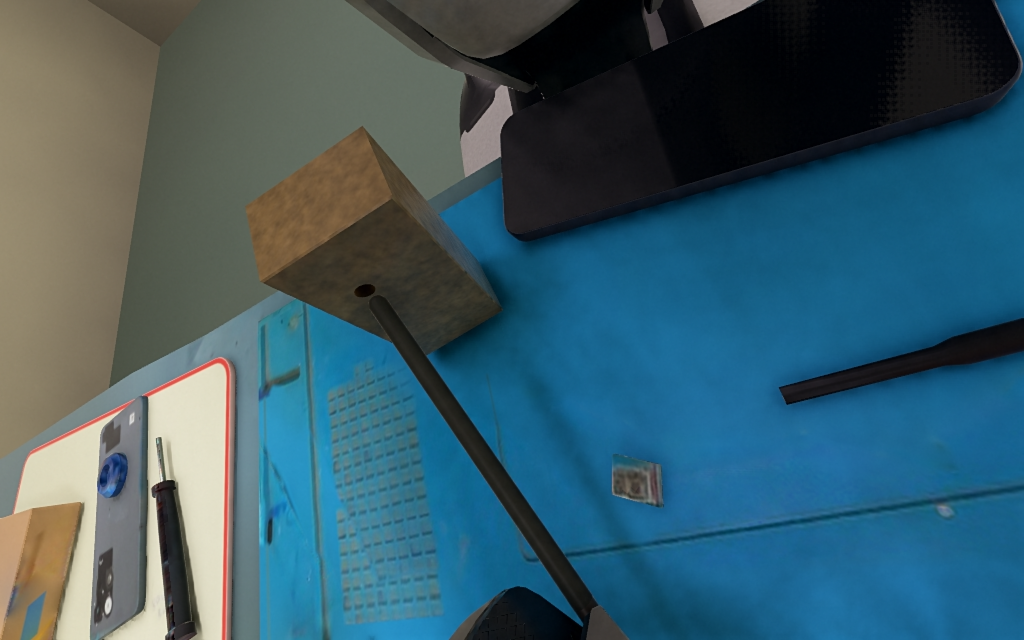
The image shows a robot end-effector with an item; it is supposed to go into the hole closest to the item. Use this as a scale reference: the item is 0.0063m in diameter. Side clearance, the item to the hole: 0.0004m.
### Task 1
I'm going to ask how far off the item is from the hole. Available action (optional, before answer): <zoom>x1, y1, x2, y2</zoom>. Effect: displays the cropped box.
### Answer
<zoom>320, 200, 480, 360</zoom>
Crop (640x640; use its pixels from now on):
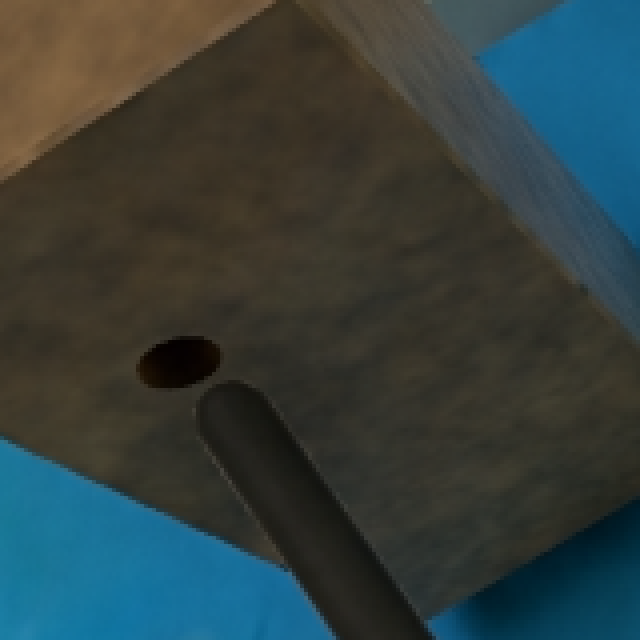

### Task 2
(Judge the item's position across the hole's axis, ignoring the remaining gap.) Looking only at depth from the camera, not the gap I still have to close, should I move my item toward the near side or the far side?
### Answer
Toward the far side.

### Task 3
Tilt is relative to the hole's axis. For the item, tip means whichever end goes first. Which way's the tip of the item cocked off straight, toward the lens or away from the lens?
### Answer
Toward

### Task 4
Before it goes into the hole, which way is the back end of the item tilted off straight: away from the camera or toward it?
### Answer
The back end is tilted 9° away from the camera.

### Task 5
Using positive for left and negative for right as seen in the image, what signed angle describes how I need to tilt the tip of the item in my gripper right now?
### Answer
-14°

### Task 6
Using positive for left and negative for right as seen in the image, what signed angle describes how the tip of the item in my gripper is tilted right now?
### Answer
14°
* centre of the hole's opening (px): (179, 363)
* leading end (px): (214, 388)
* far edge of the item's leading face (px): (218, 403)
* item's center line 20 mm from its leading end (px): (348, 583)
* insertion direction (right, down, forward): [-0.41, -0.80, 0.43]
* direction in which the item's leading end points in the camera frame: [-0.60, -0.78, 0.21]
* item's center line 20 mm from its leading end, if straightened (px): (285, 594)
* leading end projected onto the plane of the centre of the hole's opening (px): (186, 307)
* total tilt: 16°
